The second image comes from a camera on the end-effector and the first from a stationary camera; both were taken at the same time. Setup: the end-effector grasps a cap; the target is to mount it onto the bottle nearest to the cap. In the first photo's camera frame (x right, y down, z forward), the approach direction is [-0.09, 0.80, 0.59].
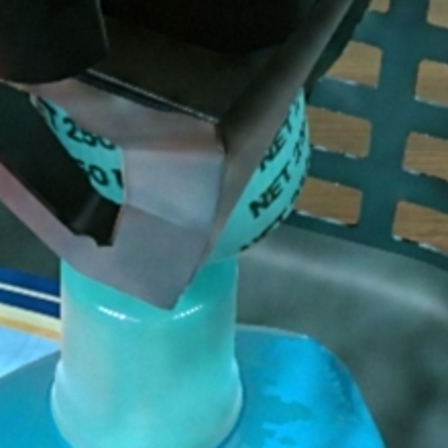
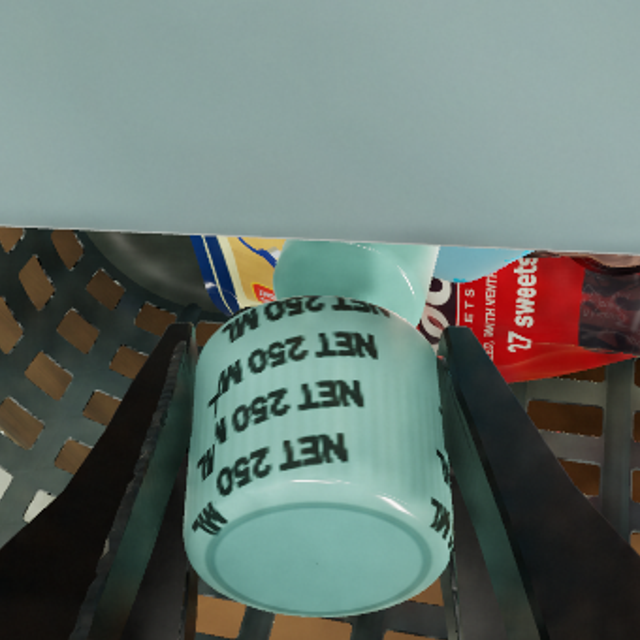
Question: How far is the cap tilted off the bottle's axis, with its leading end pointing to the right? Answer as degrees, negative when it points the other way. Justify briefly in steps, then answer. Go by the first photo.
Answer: Leading end at [182, 166]
10 mm back along its center line: [173, 119]
If it were straight, that would be at [184, 106]
The difference has a component of 10.4 px to the left
At about 8.0 px/mm, that's 10.4 / 8.0 = 1.3 mm
Its tail end leans asin(1.3 / 10) = 7° that way, so its leading end points to the right
So: 7
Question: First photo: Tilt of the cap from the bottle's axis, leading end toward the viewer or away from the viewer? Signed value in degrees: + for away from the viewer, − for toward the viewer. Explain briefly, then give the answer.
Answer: If it were straight, the cap would be seen about 48° from end-on
It's seen about 37° from end-on
Its tail end leans 48 - 37 = 11° toward the viewer, so its leading end points away from the viewer
So: 11
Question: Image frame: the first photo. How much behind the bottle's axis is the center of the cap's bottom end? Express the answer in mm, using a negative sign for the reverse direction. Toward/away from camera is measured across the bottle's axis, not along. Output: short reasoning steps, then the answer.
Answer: The first photo: leading end at [182, 166], bottle at [149, 254]
The second photo: leading end at [317, 372], bottle at [345, 300]
Let g be the gap along the axis, d the offset away from the first photo's camera, and s the offset to the right in the first photo
s ≈ 4.0 mm
In the first photo it looks 11.3 mm out along the axis: 0.71 g + 0.71 d - 0.01 s = 11.3
In the second photo it looks -0.6 mm across the axis (right is positive): -0.74 d - 0.67 s = -0.6
Solving: g = 18.8 mm, d = -2.8 mm
So: -2.8
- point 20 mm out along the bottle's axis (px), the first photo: [152, 144]
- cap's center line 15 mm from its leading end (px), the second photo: [317, 465]
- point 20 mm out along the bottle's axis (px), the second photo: [313, 400]
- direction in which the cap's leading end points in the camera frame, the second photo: [0.02, -0.68, 0.73]
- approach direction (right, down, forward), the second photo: [0.26, -0.66, 0.71]
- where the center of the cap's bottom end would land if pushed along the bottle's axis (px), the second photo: [347, 278]
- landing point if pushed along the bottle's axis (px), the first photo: [178, 269]
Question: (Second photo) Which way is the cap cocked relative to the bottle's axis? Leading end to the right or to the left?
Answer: left
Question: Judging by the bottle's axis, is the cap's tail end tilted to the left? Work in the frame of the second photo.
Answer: no
